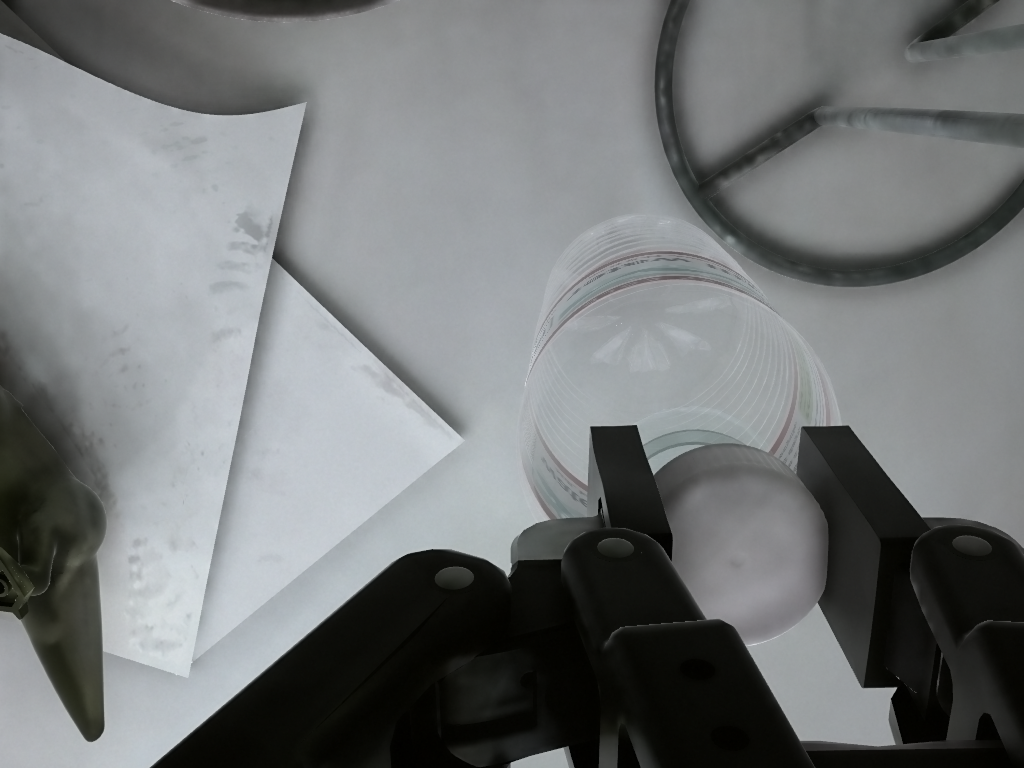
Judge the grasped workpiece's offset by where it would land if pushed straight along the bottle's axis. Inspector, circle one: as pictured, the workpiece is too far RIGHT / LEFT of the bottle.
Right

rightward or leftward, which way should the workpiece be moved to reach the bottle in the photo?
leftward

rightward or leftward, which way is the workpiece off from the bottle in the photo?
rightward

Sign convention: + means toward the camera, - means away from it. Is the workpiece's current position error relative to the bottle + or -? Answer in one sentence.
The error is +.

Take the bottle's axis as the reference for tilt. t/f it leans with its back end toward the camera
true

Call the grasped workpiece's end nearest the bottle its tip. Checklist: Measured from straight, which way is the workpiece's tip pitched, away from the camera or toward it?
The tip is pitched 2° away from the camera.

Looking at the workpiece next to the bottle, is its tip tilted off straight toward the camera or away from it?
Its tip is tilted off away from the camera.

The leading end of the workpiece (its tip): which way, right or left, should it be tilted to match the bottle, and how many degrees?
Right, 5°
